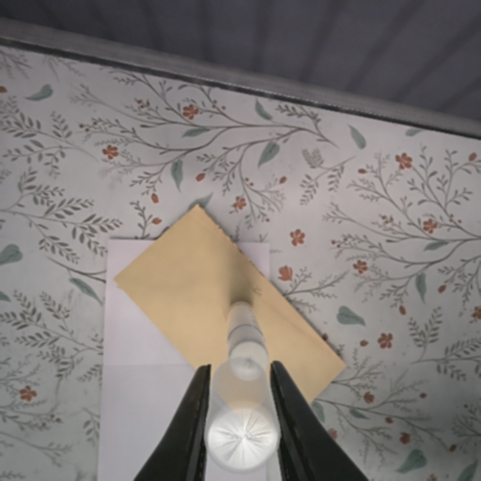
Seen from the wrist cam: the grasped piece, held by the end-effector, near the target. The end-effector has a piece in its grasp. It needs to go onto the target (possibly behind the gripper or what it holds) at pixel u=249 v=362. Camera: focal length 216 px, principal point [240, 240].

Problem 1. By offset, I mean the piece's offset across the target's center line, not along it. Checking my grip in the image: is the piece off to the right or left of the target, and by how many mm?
Left, 5.9 mm
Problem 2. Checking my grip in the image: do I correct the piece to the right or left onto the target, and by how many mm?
Right, 5.9 mm
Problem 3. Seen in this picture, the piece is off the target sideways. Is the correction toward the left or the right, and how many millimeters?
Toward the right, 5.9 mm
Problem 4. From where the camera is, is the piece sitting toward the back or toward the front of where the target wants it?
front
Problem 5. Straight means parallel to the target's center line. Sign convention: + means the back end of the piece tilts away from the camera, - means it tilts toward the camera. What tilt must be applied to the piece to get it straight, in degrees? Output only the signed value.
-3
